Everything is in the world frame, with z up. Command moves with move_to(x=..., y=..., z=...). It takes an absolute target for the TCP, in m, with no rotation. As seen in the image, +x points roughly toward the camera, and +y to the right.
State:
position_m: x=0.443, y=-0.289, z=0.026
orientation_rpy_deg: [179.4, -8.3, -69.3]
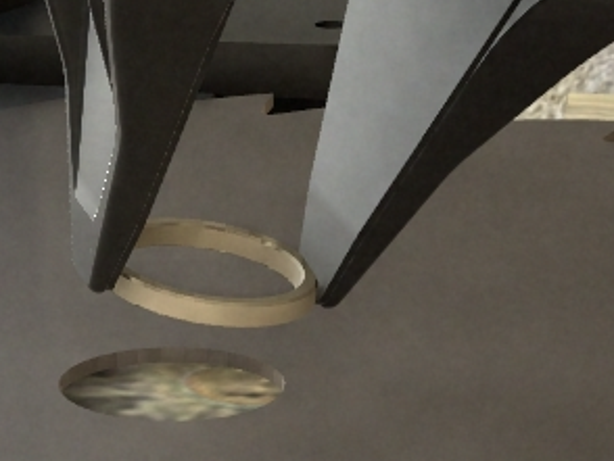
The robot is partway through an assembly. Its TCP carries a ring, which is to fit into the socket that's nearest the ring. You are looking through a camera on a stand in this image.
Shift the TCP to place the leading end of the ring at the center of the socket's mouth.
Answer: move_to(x=0.448, y=-0.293, z=0.013)
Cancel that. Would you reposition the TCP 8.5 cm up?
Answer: move_to(x=0.443, y=-0.289, z=0.111)
